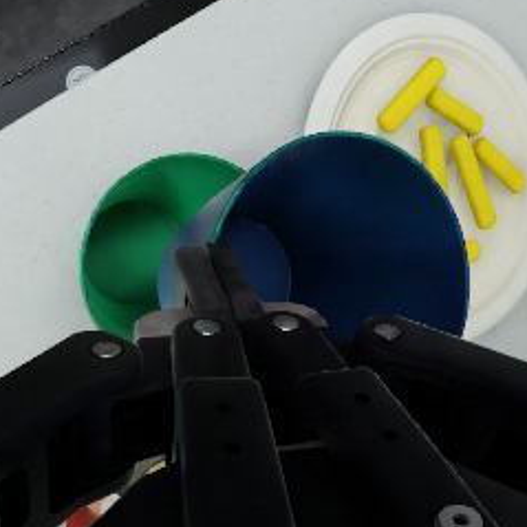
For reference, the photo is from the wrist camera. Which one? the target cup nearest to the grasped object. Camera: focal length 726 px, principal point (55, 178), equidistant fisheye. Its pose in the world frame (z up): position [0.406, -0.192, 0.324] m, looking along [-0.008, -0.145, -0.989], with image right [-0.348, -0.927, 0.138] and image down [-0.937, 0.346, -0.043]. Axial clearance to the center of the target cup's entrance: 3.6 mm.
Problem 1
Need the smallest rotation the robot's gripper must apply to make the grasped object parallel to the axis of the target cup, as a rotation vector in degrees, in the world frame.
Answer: [-2, -3, 0]

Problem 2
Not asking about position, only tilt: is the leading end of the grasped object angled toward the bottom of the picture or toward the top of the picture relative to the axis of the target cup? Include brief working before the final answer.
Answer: Leading end at (226, 282)
50 mm back along its center line: (291, 286)
If it were straight, that would be at (290, 299)
The difference has a component of 12.1 px toward the top of the picture
At about 3.52 px/mm, that's 12.1 / 3.52 = 3.4 mm
Its back end leans asin(3.4 / 50) = 4° that way, so its leading end points toward the bottom of the picture
Final answer: down

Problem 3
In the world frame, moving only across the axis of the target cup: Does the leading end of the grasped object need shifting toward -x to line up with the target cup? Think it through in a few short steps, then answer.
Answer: Move toward the bottom of the picture ≈ -2.8 mm, along [-0.82, 0.58, 0.00]
Move away from the viewer ≈ -13.4 mm, along [-0.58, -0.82, 0.00]
x: -2.8 × -0.82 + -13.4 × -0.58 = 10.1 mm
Final answer: no

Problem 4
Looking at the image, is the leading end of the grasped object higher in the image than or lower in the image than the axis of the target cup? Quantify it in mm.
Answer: 2.8 mm lower

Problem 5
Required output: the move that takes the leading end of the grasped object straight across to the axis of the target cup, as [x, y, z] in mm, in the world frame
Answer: [10.0, 9.3, 0.0]

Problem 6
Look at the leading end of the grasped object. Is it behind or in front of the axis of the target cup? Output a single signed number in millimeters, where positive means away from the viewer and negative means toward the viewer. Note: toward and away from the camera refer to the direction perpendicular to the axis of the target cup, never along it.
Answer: 13.4

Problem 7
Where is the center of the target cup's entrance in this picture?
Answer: (190, 265)

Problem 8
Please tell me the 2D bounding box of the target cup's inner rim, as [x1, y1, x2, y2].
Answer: [83, 157, 287, 371]

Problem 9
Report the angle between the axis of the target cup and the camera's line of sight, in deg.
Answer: 19

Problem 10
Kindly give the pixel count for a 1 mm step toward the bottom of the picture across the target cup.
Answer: 2.9

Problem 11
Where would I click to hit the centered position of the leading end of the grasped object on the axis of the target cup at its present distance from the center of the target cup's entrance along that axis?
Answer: (194, 266)

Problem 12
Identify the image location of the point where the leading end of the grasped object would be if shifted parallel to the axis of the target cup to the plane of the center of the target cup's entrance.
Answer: (223, 281)
